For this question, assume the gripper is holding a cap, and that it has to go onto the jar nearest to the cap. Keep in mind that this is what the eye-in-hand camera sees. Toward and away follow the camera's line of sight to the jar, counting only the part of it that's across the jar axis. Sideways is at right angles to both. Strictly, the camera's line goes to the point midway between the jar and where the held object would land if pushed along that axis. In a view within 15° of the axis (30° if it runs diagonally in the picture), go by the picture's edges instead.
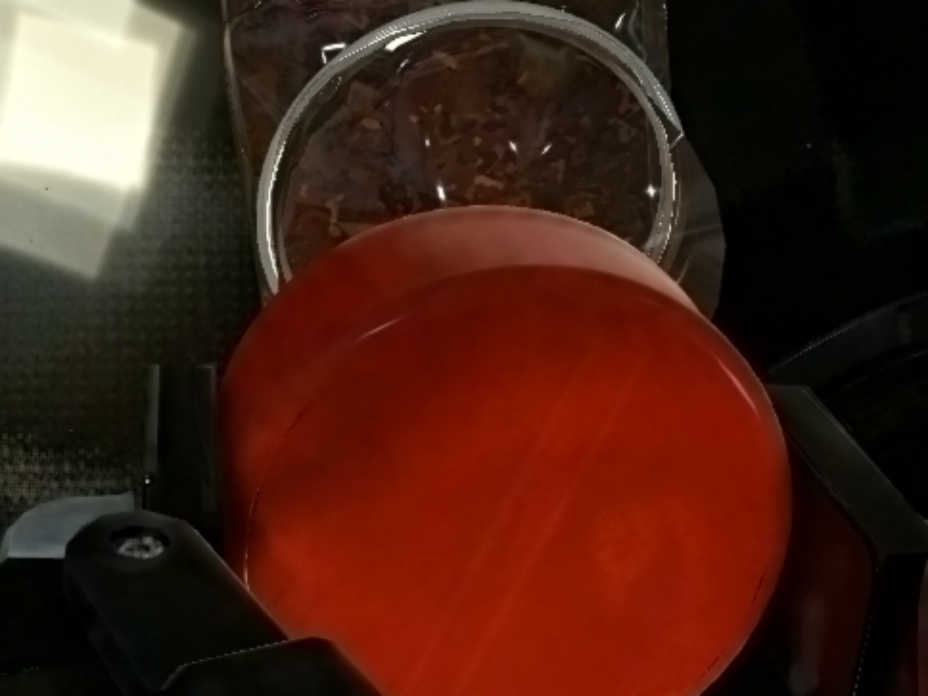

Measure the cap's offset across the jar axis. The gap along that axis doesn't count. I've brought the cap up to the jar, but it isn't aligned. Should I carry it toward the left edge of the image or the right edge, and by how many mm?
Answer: The right edge, 9.8 mm

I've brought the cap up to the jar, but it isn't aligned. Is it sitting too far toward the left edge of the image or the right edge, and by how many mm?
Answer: The left edge, 9.8 mm

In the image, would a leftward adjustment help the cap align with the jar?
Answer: No

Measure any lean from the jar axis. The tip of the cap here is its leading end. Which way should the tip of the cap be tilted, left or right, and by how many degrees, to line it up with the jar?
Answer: Right, 5 degrees

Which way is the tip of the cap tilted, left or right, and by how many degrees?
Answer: Left, 5 degrees

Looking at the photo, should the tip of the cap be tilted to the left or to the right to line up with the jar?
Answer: To the right.

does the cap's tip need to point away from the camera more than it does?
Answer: no

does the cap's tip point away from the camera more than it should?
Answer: yes

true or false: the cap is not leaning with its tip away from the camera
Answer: false

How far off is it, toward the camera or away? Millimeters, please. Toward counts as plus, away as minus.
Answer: -9.6 mm

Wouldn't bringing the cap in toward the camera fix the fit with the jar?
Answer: Yes

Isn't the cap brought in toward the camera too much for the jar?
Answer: No
